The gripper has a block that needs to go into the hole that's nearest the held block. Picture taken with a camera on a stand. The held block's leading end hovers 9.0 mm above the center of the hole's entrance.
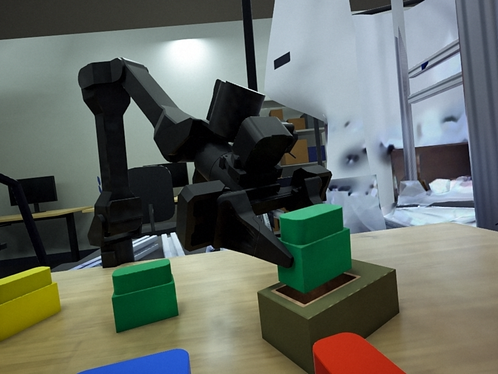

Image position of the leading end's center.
(316, 274)
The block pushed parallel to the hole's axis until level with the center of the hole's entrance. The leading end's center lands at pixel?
(317, 284)
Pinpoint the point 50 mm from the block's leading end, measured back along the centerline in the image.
(312, 220)
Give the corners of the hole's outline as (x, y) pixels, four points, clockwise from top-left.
(274, 290), (325, 267), (357, 277), (304, 304)
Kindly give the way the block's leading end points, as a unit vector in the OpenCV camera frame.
[0.10, 0.99, 0.12]
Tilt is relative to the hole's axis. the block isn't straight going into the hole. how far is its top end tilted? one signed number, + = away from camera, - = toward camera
-4°
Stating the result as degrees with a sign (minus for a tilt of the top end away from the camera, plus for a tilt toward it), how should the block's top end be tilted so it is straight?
-4°
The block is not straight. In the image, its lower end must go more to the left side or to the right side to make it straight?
right
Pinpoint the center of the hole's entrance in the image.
(316, 283)
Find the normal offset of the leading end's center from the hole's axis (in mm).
0.8 mm
